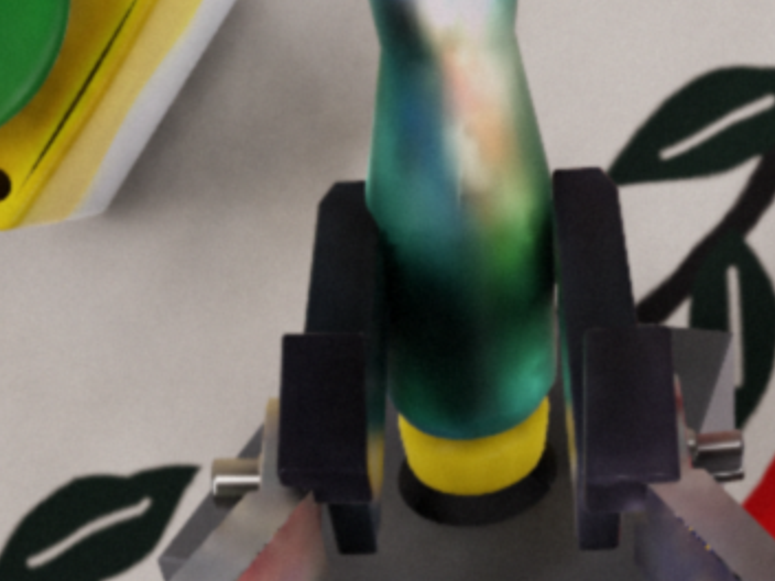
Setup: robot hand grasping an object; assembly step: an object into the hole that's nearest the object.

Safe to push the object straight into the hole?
Not yet. Swing the object's back end 3.1° closer to the camera, pivoting on its leading end. Move the object 2 mm farther from the camera. Then slide it straight in.
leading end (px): [477, 458]
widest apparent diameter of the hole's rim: 162 px
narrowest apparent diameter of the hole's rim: 105 px
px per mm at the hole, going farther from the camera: 3.7
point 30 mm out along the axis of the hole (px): [456, 325]
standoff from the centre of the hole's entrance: 4 mm
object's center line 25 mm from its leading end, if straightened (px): [459, 336]
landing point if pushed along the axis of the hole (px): [480, 476]
